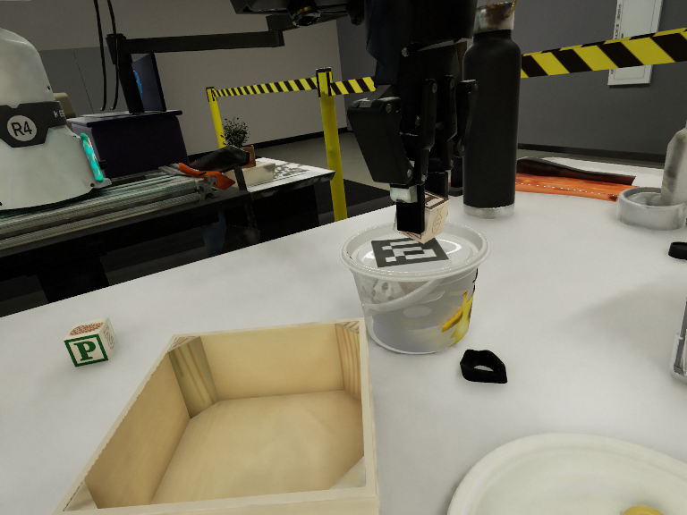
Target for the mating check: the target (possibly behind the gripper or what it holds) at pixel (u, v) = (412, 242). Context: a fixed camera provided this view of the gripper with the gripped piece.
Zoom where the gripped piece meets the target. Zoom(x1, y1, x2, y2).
zoom(250, 110, 540, 400)
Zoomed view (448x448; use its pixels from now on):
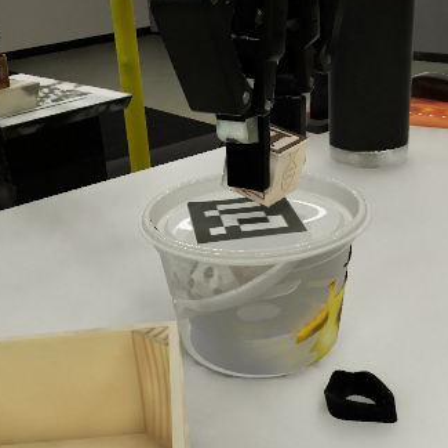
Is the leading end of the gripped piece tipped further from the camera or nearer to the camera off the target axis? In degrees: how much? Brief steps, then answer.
Leading end at (259, 187)
10 mm back along its center line: (262, 170)
If it were straight, that would be at (258, 169)
The difference has a component of 0.8 px nearer to the camera
At about 0.63 px/mm, that's 0.8 / 0.63 = 1.3 mm
Its top leans asin(1.3 / 10) = 7° that way, so its leading end points further from the camera
Answer: 7 degrees further
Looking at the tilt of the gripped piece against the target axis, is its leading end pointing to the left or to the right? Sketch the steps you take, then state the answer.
Leading end at (259, 187)
10 mm back along its center line: (262, 170)
If it were straight, that would be at (258, 169)
The difference has a component of 4.1 px to the right
At about 1.97 px/mm, that's 4.1 / 1.97 = 2.1 mm
Its top leans asin(2.1 / 10) = 12° that way, so its leading end points to the left
Answer: Left
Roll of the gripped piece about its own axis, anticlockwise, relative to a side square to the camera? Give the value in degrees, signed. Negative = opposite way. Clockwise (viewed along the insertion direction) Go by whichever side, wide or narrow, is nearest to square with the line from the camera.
-28
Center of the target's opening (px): (251, 204)
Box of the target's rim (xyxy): [149, 170, 358, 248]
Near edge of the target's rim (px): (252, 248)
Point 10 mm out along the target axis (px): (250, 186)
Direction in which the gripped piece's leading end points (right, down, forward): [-0.08, 0.84, 0.53]
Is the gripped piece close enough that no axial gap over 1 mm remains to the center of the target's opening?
No
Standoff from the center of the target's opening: 9.1 mm
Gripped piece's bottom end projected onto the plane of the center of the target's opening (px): (260, 204)
